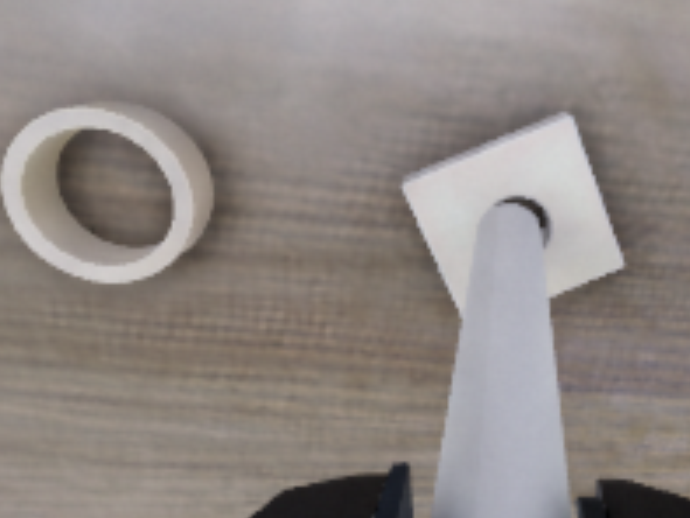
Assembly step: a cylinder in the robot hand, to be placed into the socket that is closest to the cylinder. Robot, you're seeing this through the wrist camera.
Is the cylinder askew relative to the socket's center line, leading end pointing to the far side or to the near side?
Near side
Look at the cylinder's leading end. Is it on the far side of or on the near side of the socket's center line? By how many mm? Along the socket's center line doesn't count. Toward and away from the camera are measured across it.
Near side, 5.0 mm
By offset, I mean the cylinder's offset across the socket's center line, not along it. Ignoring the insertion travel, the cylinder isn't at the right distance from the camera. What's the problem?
It's too close to the camera.
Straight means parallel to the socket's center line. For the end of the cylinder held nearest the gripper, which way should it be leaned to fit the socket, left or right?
right
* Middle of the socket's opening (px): x=517, y=229
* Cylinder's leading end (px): x=508, y=234
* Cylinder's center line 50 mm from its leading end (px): x=502, y=340
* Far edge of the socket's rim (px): x=528, y=260
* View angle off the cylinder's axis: 20°
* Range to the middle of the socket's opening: 17.3 cm
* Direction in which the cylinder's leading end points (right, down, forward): [0.01, -0.39, 0.92]
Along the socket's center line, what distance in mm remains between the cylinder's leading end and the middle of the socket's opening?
Unclear from this far: about 1 to 20 mm. A closer look would settle it.
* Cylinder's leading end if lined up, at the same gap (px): x=525, y=250
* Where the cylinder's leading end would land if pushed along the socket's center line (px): x=502, y=215
